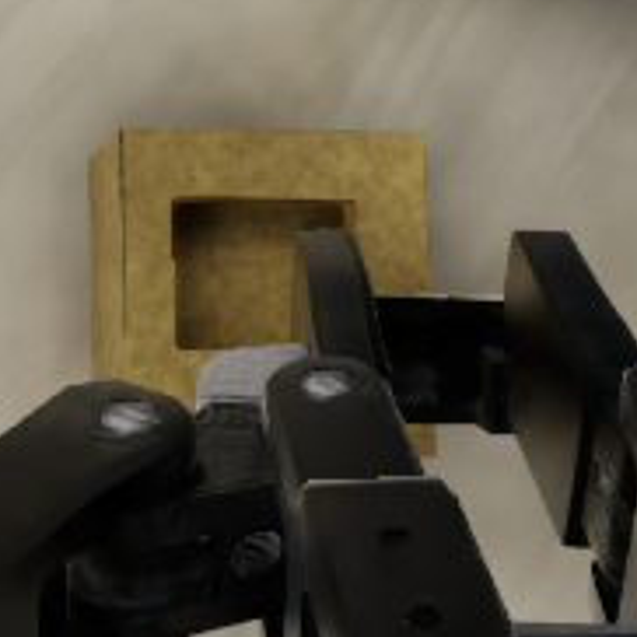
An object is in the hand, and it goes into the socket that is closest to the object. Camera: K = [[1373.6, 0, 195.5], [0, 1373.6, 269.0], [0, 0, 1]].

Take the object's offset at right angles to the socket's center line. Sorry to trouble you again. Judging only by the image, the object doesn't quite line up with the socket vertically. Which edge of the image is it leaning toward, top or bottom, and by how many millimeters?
Bottom, 13.4 mm
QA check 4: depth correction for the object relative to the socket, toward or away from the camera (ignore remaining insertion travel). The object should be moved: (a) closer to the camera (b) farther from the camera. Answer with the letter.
a
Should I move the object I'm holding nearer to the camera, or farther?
I should move it nearer.
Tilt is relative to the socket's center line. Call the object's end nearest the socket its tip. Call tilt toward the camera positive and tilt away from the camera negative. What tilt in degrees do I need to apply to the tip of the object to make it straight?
+13°
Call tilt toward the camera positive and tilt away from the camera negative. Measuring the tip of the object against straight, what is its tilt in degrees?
-13°
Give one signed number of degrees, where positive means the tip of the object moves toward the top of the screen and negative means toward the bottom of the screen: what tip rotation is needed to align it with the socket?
-10
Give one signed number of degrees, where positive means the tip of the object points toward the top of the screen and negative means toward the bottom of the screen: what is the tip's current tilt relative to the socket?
10
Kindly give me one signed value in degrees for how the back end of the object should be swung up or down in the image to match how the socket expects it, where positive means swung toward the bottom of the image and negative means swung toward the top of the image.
-10°
